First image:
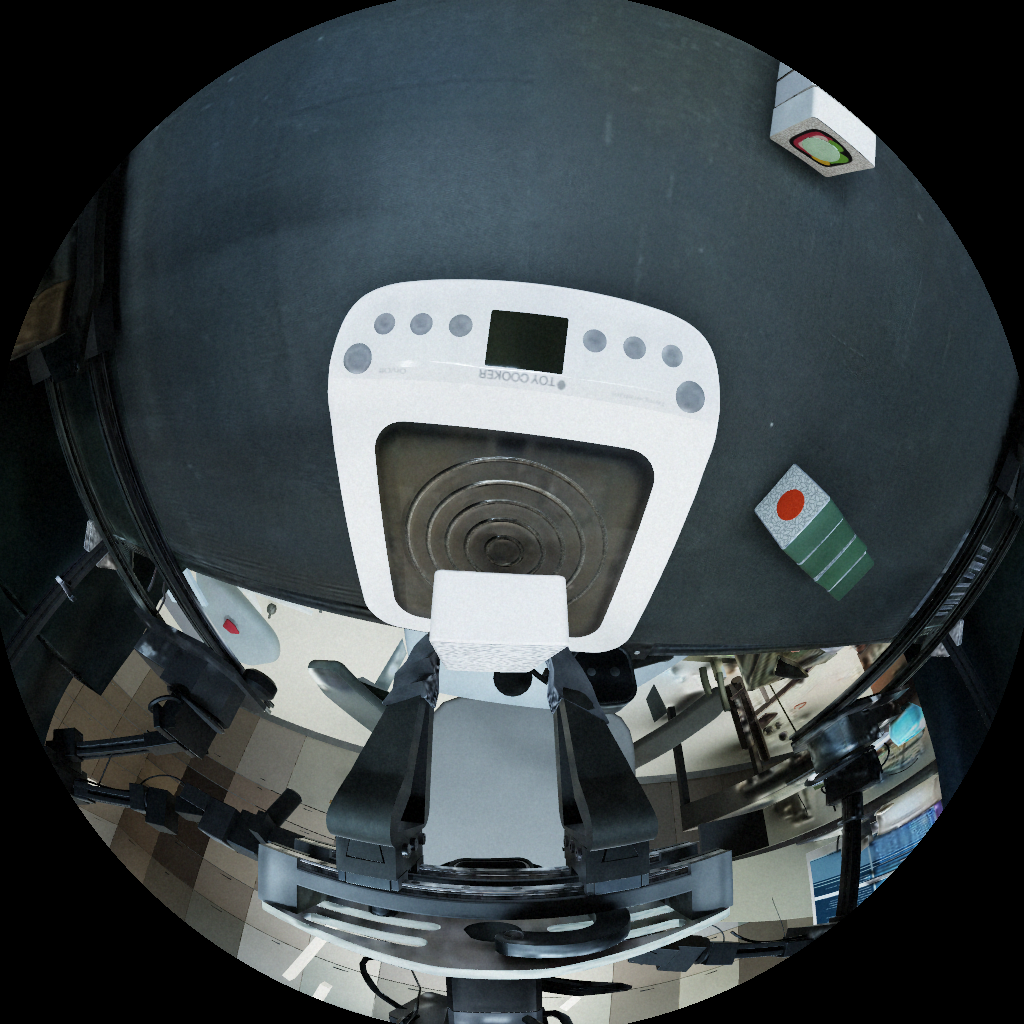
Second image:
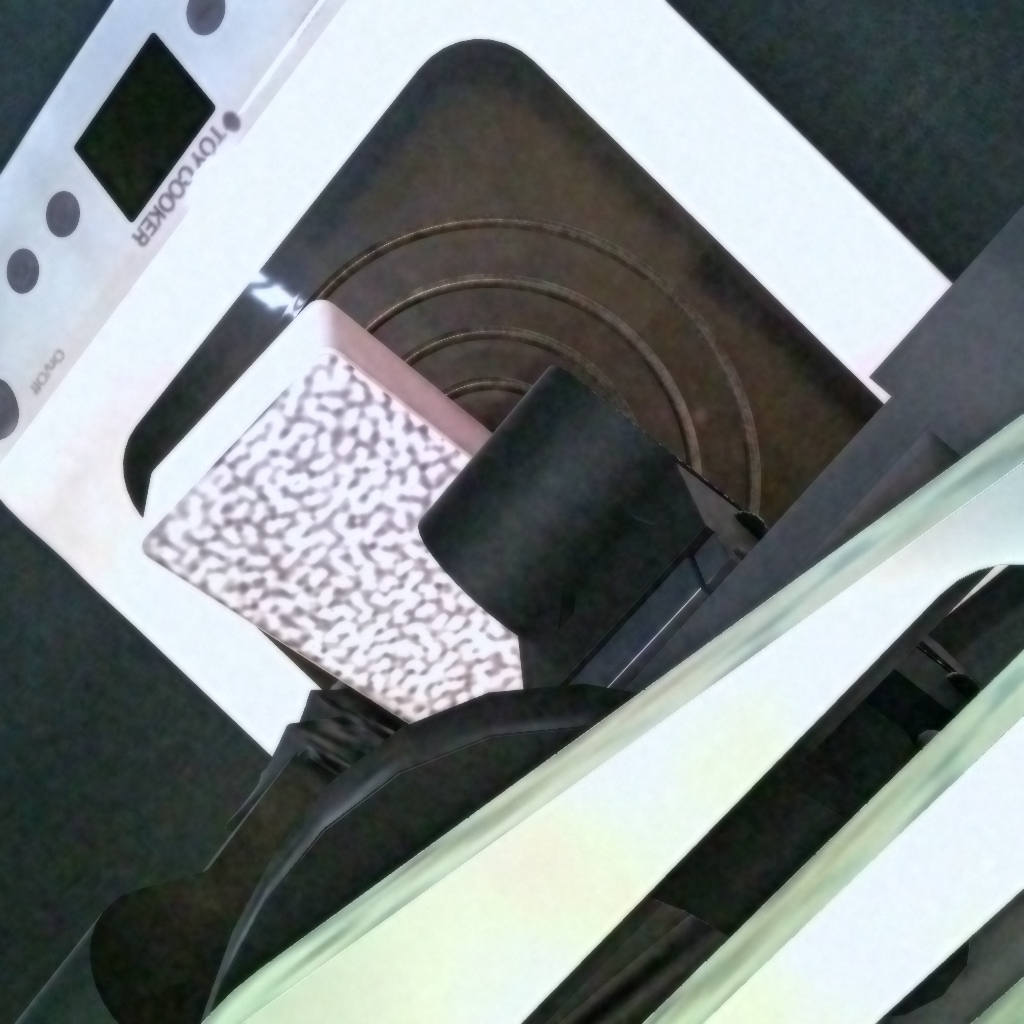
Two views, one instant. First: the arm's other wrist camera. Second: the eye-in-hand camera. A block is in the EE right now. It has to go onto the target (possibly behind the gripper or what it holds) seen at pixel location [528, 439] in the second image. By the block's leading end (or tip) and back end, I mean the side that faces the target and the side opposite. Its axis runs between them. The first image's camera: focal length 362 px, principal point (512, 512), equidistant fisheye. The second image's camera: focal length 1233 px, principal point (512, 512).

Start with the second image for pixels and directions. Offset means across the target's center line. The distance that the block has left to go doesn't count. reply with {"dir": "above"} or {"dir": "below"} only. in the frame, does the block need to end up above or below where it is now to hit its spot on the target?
{"dir": "above"}
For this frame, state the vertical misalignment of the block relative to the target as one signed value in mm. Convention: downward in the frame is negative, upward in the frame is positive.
-6 mm
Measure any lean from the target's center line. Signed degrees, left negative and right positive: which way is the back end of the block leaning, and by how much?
+23°
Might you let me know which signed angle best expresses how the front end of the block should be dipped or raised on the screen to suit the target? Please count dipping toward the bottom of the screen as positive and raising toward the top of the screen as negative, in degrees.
+11°
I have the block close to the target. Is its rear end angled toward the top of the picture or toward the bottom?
Bottom
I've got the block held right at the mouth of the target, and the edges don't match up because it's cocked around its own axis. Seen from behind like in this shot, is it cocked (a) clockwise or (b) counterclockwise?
a
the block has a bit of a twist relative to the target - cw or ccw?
cw
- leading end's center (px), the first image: (493, 605)
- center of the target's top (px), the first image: (525, 553)
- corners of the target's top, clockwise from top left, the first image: (368, 380), (720, 427), (621, 656), (398, 628)
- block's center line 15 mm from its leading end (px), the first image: (492, 645)
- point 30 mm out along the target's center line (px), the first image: (521, 603)
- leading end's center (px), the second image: (419, 525)
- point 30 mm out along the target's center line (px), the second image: (486, 483)
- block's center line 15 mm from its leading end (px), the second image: (430, 575)
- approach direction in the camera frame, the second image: [0.23, -0.28, 0.93]
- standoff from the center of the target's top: 35 mm
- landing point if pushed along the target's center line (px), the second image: (478, 468)
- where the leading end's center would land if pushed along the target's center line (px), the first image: (503, 545)
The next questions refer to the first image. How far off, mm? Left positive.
10 mm
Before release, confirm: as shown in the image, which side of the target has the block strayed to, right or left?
Left
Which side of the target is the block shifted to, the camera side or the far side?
The camera side, 3 mm.
